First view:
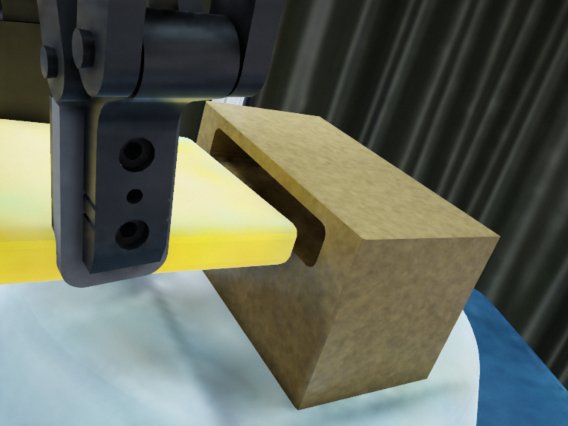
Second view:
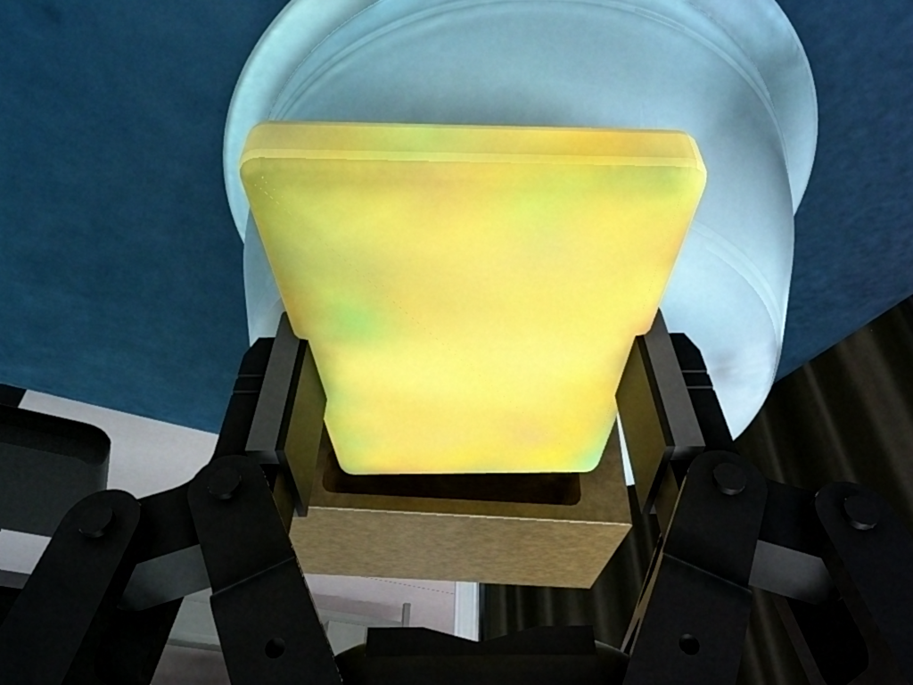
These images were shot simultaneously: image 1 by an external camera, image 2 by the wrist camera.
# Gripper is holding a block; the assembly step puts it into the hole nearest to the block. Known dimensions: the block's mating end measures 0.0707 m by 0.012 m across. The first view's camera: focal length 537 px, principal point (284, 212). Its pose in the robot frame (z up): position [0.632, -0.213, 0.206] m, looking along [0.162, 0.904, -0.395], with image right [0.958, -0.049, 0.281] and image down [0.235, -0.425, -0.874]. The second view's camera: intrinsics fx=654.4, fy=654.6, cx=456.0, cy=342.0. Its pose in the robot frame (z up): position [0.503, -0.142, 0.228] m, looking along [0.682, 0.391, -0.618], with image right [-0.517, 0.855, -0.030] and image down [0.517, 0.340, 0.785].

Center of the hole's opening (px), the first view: (257, 188)
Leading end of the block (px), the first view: (235, 192)
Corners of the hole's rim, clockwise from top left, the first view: (216, 125), (328, 228), (312, 272), (207, 160)
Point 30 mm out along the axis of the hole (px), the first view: (166, 184)
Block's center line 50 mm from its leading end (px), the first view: (71, 187)
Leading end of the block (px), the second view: (468, 457)
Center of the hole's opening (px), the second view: (452, 476)
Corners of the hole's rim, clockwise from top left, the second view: (327, 448), (578, 462), (582, 506), (320, 492)
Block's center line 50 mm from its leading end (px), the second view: (470, 352)
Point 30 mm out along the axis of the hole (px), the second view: (459, 421)
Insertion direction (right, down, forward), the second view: [-0.06, 0.62, 0.79]
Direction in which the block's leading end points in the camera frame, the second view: [0.00, 0.60, 0.80]
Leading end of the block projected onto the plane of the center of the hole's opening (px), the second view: (466, 465)
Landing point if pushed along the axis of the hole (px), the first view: (249, 193)

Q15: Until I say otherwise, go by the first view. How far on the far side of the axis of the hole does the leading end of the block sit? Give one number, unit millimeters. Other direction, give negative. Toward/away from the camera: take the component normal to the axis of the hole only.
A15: +5.2

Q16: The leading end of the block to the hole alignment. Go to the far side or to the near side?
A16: Near side

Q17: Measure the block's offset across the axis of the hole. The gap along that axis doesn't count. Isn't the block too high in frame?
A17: No

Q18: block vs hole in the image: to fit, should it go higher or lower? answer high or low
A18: high

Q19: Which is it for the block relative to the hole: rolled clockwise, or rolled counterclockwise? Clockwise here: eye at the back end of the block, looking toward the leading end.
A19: Counterclockwise

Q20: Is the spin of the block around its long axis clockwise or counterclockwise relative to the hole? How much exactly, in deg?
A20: Counterclockwise, 2°

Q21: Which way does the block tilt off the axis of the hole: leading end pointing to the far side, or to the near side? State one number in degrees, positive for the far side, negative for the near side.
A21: +4

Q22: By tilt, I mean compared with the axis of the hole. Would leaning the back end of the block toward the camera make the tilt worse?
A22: Yes

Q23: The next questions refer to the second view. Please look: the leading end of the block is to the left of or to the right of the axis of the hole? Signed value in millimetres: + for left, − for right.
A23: -3.5

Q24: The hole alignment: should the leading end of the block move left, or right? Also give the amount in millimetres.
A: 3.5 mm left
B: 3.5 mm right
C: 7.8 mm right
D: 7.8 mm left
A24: A
